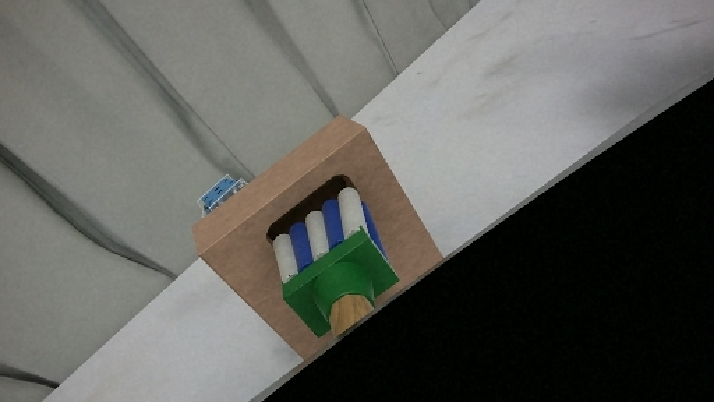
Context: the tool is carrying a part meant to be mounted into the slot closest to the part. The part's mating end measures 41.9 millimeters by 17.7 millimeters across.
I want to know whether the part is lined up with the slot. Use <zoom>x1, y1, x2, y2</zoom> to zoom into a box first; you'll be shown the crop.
<zoom>270, 152, 520, 402</zoom>
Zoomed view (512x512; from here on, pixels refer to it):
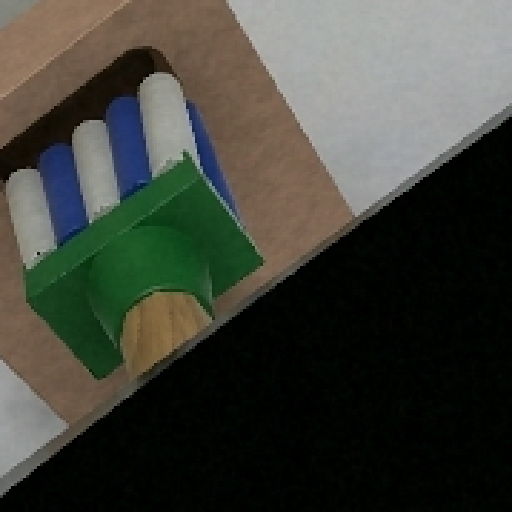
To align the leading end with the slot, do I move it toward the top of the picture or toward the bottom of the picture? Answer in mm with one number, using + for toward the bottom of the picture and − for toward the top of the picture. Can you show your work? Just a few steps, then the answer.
Leading end at (102, 151), slot at (90, 131)
Gap along the axis ≈ 5.4 mm
Pushed straight in, it lands at (94, 142)
Its miss has a component of 10.9 px toward the bottom of the picture
Scale that way ≈ 4.4 px/mm
Offset = 10.9 / 4.4 = 2.5 mm
So: -2.5
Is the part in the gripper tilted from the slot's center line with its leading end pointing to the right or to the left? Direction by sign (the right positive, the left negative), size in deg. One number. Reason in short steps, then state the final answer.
Leading end at (102, 151)
50 mm back along its center line: (144, 271)
If it were straight, that would be at (206, 272)
The difference has a component of 60.6 px to the left
At about 6.02 px/mm, that's 60.6 / 6.02 = 10.1 mm
Its rear end leans asin(10.1 / 50) = 12° that way, so its leading end points to the right
So: 12
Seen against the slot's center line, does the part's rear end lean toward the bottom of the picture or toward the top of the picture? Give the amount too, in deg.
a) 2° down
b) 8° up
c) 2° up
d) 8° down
c
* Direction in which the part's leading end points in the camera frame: [-0.20, -0.32, 0.93]
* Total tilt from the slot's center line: 12°
